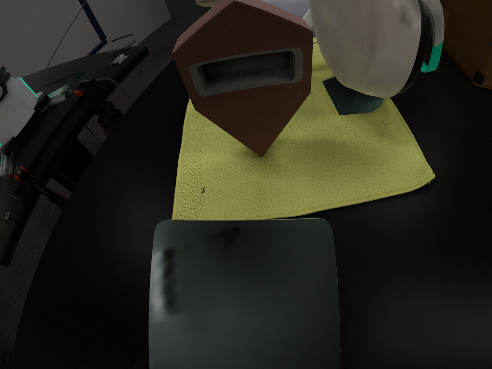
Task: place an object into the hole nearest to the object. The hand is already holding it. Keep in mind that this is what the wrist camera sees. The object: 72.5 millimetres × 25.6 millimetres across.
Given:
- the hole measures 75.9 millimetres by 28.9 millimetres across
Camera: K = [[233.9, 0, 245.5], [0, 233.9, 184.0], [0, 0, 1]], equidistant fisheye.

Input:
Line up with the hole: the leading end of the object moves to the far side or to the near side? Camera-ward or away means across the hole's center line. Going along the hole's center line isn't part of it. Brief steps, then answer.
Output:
Leading end at (243,225), hole at (247,71)
Gap along the axis ≈ 126.0 mm
Pushed straight in, it lands at (232,65)
Its miss has a component of 8.1 px to the near side
Scale that way ≈ 1.06 px/mm
Offset = 8.1 / 1.06 = 7.6 mm
Final answer: Far side

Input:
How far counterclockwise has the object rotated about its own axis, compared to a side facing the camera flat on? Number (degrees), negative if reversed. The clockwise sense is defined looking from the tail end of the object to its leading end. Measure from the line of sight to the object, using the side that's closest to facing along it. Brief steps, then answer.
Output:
Across its leading end, its midline runs from (167,225) to (319,223)
Square to the camera, that would run from (167,224) to (319,223)
So it's rolled about 1° counterclockwise
Final answer: 1

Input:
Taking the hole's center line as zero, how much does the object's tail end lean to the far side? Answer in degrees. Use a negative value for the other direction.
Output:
4

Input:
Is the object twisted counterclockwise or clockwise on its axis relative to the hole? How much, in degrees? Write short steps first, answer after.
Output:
Across its leading end, its midline runs from (167,225) to (319,223)
Matched to the hole, that would run from (171,227) to (321,220)
So it's rolled about 8° clockwise
Final answer: Clockwise, 8°

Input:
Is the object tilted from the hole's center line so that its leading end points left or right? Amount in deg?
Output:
Right, 4°

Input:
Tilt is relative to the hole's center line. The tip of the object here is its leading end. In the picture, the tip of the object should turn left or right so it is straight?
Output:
left

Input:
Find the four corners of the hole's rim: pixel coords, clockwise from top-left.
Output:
(195,66), (294,50), (295,80), (205,94)

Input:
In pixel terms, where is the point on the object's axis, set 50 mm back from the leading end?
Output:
(244,343)

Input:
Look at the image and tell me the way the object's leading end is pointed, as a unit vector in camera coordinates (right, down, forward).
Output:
[-0.01, -0.90, 0.44]

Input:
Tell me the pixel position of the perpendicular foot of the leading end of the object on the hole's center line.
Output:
(268,229)

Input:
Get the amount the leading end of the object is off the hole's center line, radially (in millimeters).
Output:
13.5 mm
